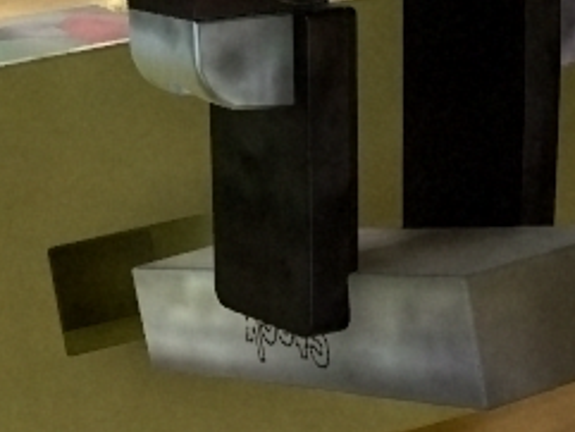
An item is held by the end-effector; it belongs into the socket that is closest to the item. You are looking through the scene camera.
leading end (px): [214, 297]
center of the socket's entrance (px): [138, 284]
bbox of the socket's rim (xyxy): [46, 211, 227, 357]
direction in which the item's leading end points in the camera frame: [-0.42, -0.07, 0.91]
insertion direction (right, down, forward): [-0.34, -0.10, 0.94]
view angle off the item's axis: 30°
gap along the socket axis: 12 mm
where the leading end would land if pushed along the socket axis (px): [179, 292]
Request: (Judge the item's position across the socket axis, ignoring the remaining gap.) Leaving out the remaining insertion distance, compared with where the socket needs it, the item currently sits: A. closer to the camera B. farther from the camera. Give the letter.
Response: B
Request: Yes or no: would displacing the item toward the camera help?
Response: Yes
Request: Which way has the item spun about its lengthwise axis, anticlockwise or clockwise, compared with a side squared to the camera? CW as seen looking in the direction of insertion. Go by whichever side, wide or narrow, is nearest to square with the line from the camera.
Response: anticlockwise
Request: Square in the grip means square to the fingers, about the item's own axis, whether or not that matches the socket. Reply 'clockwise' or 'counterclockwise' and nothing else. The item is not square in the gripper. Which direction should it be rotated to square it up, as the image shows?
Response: clockwise
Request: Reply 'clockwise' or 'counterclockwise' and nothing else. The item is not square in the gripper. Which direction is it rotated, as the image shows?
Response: counterclockwise
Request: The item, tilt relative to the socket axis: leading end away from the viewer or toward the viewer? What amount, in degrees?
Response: toward, 5°
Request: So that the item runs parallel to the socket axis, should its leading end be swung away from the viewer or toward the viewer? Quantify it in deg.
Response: away, 5°
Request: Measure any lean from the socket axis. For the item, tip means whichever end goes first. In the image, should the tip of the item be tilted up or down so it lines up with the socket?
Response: up
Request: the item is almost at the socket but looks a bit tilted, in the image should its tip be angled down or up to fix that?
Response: its tip should be angled up.
